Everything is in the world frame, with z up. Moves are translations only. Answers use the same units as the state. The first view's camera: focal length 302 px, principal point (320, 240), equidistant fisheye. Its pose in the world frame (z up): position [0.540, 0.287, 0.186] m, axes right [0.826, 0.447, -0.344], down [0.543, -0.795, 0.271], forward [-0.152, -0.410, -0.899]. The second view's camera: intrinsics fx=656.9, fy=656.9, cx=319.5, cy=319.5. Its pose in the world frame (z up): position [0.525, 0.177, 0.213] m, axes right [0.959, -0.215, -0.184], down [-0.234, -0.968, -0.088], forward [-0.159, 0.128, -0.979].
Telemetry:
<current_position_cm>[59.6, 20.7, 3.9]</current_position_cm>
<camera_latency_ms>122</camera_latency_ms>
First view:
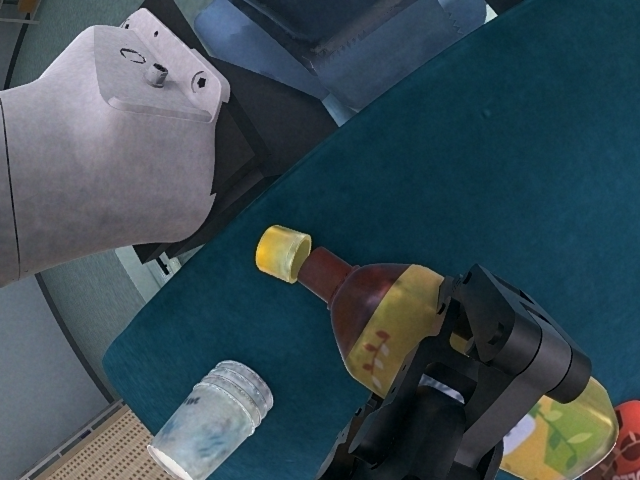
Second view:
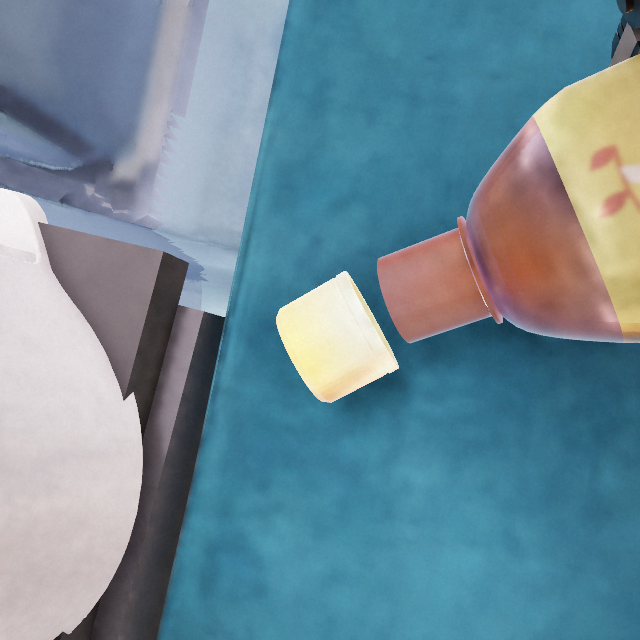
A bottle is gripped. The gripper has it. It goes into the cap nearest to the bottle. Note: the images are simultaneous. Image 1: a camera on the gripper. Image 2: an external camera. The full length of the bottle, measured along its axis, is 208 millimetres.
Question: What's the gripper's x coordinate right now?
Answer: 59.6 cm
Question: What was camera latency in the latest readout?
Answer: 122 ms
